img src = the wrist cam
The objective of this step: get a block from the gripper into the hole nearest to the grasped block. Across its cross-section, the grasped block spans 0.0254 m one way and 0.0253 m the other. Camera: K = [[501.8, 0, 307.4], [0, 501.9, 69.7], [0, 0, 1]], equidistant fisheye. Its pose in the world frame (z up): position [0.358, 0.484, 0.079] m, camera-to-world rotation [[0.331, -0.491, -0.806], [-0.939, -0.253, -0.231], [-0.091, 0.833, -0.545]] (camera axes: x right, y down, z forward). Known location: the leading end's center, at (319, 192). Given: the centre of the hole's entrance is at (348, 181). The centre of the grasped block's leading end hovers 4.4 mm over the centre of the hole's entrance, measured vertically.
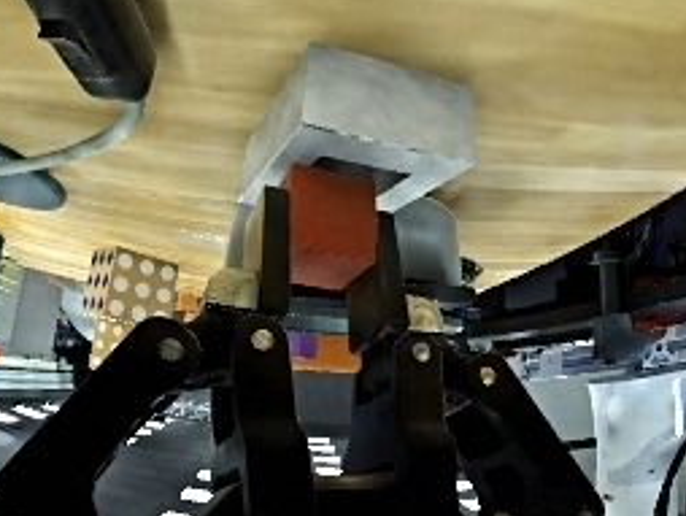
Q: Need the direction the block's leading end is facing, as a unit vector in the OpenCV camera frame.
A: [0.05, -0.71, 0.70]

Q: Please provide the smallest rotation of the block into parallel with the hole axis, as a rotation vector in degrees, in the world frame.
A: [2, -12, 0]

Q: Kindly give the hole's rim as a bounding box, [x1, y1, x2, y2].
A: [289, 155, 412, 201]

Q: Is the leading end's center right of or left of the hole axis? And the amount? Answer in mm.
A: left, 8 mm

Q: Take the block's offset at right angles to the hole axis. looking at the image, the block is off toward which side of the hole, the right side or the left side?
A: the left side

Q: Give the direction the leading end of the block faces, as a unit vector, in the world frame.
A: [-0.20, -0.03, -0.98]

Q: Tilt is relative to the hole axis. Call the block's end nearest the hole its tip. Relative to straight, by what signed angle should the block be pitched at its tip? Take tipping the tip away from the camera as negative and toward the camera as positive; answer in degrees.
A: +12°

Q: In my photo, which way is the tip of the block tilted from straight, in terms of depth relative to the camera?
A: Away from the camera

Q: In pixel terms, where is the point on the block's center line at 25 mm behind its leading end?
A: (316, 269)

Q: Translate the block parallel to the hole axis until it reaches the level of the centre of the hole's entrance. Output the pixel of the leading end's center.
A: (320, 179)

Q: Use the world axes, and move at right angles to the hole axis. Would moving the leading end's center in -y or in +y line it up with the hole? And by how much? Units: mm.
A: -y, 8 mm

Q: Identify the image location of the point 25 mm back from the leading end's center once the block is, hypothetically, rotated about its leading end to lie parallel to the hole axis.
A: (312, 274)
